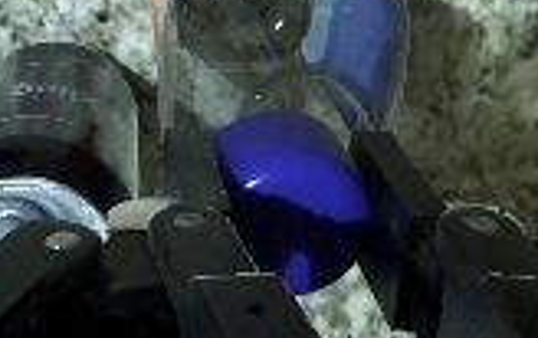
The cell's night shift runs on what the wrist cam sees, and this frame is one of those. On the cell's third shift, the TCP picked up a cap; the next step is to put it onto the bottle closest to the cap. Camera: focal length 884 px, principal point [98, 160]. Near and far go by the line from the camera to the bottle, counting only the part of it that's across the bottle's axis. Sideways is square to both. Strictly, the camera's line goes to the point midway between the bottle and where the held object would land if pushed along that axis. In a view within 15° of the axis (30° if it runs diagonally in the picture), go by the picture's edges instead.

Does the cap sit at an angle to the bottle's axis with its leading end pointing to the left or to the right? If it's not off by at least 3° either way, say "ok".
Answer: ok

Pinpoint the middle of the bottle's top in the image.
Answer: [317, 155]

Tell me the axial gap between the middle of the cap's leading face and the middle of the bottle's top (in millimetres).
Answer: 13.3

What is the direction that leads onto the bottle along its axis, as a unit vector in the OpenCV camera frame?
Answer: [0.03, -0.41, 0.91]

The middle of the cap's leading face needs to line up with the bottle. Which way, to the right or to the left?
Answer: right

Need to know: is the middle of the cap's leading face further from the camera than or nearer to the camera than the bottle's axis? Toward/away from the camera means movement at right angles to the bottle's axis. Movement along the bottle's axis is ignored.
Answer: nearer

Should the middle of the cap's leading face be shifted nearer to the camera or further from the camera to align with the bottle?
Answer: further

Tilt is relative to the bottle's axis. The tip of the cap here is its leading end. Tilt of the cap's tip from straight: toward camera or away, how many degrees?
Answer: Toward, 5.4°

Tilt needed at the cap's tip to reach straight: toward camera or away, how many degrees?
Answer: Away, 5.4°

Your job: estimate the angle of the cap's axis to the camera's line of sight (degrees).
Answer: 32.1

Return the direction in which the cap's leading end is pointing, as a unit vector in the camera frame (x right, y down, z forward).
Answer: [-0.02, -0.48, 0.88]
